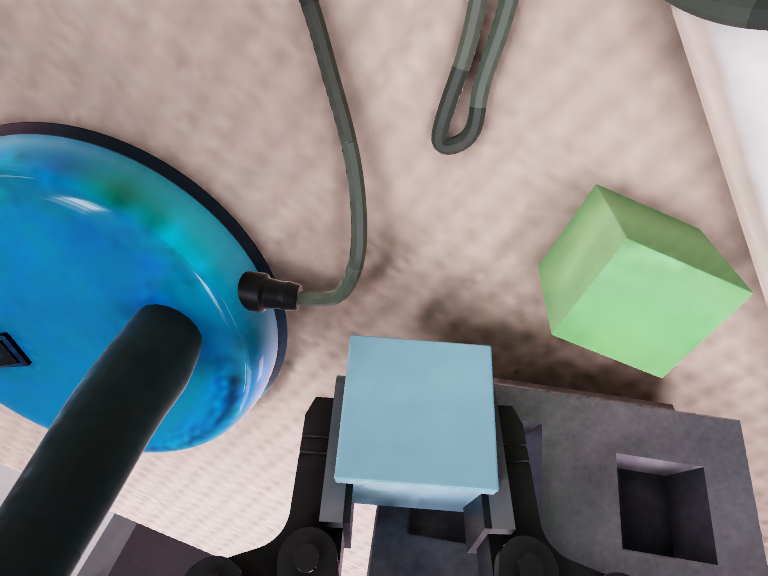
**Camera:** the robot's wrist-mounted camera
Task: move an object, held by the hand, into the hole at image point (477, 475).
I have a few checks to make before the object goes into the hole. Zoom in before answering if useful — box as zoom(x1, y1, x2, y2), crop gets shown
zoom(170, 106, 640, 576)
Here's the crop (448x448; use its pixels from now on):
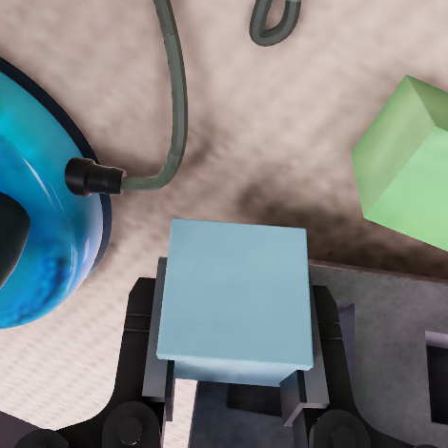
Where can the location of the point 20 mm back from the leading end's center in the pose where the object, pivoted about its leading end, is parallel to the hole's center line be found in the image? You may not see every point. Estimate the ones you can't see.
(230, 308)
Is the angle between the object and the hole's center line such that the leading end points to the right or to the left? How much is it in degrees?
2° left
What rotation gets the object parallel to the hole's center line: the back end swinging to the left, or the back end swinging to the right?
Left
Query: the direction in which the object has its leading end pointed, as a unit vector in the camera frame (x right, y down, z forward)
[-0.05, 0.51, 0.86]
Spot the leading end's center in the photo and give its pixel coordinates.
(226, 322)
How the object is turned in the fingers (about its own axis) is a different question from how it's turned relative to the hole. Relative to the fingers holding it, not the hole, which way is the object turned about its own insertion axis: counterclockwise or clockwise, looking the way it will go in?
Clockwise
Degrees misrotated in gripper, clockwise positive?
+2°
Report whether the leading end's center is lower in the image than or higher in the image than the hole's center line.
Higher
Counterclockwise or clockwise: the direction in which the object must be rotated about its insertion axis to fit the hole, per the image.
clockwise
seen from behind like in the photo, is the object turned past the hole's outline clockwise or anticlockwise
anticlockwise
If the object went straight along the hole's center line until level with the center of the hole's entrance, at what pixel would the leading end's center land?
(225, 324)
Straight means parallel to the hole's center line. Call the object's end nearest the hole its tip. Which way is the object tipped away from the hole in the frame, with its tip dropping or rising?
dropping
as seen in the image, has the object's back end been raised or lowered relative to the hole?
it's been raised.
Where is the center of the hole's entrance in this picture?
(293, 352)
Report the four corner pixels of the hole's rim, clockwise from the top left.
(239, 284), (354, 302), (354, 429), (225, 407)
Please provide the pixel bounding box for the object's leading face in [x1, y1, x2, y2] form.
[163, 264, 284, 387]
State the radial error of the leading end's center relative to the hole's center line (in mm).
22.2
